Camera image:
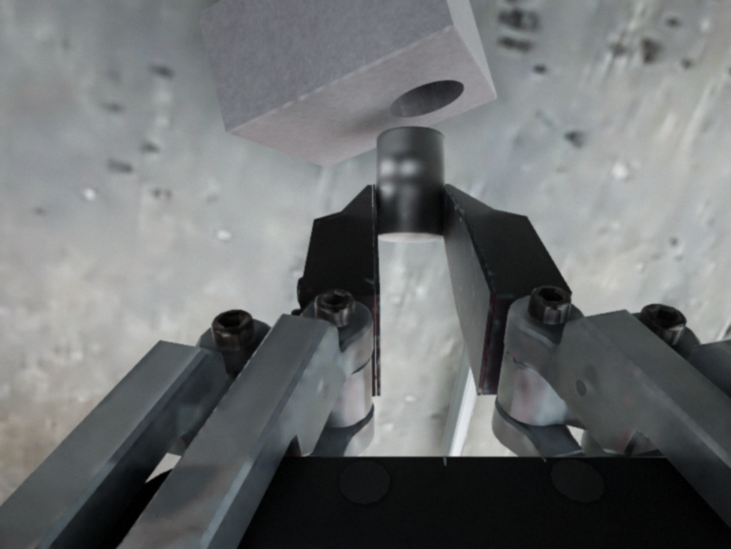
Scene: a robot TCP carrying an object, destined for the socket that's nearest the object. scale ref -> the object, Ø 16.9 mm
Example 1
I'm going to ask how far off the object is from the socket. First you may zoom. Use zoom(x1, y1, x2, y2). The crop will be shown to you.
zoom(300, 60, 550, 310)
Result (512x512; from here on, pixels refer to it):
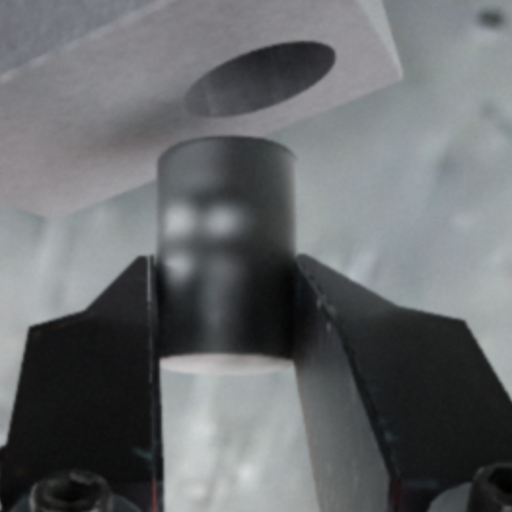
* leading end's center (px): x=227, y=158
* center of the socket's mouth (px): x=259, y=81
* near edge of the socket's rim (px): x=252, y=50
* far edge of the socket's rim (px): x=264, y=108
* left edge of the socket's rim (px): x=184, y=106
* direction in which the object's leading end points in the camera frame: [0.02, -1.00, 0.07]
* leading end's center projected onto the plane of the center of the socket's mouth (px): x=211, y=102
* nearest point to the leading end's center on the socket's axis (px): x=274, y=139

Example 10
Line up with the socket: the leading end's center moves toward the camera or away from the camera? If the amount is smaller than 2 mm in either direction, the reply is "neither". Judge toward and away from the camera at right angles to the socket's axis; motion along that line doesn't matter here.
neither

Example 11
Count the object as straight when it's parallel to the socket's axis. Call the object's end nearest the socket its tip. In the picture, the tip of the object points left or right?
right

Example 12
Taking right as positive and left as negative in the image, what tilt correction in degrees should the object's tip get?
-15.4°

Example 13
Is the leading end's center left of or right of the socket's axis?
left

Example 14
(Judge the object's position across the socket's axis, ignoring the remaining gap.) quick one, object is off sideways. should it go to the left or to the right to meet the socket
to the right
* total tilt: 15.5°
